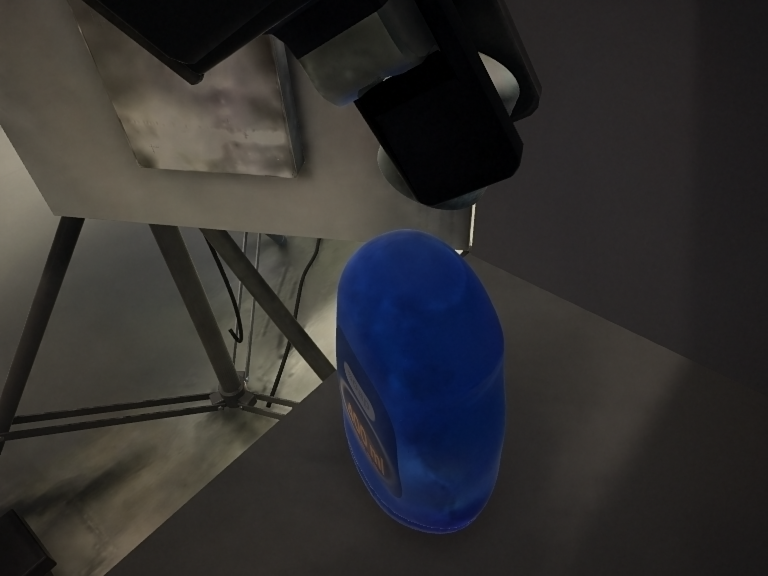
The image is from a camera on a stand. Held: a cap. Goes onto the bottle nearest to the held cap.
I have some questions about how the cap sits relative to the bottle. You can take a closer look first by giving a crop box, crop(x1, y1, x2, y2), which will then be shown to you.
crop(300, 100, 510, 310)
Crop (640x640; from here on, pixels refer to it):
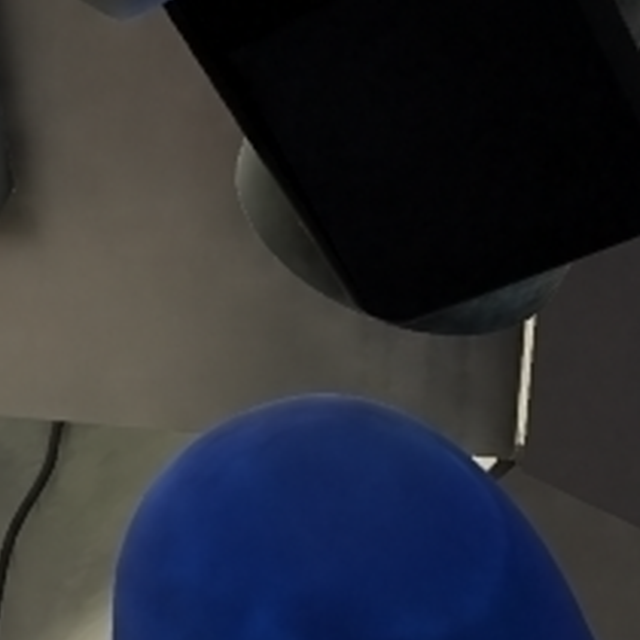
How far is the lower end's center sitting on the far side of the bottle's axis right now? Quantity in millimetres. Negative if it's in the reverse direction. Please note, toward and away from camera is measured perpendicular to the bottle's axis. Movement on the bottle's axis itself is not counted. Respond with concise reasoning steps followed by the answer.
Lower end at (399, 218), bottle at (340, 467)
Gap along the axis ≈ 27.0 mm
Pushed straight on, it lands at (395, 486)
Its miss has a component of 19.6 px to the near side
Scale that way ≈ 7.87 px/mm
Offset = 19.6 / 7.87 = 2.5 mm
=> -2.5
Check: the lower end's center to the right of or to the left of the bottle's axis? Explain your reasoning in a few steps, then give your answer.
Lower end at (399, 218), bottle at (340, 467)
Gap along the axis ≈ 27.0 mm
Pushed straight on, it lands at (395, 486)
Its miss has a component of 55.2 px right
Scale that way ≈ 11.66 px/mm
Offset = 55.2 / 11.66 = 4.7 mm
=> right
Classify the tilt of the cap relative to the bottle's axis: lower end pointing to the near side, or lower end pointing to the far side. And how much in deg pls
3° to the far side
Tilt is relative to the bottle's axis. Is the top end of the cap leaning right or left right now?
Right
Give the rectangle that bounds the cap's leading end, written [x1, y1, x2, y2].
[235, 109, 559, 339]
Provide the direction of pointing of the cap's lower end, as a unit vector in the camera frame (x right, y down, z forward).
[-0.28, 0.62, 0.74]
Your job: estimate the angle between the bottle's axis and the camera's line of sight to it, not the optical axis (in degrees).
48
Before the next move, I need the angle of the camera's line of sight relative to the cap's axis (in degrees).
55
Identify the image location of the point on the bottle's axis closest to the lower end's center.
(336, 200)
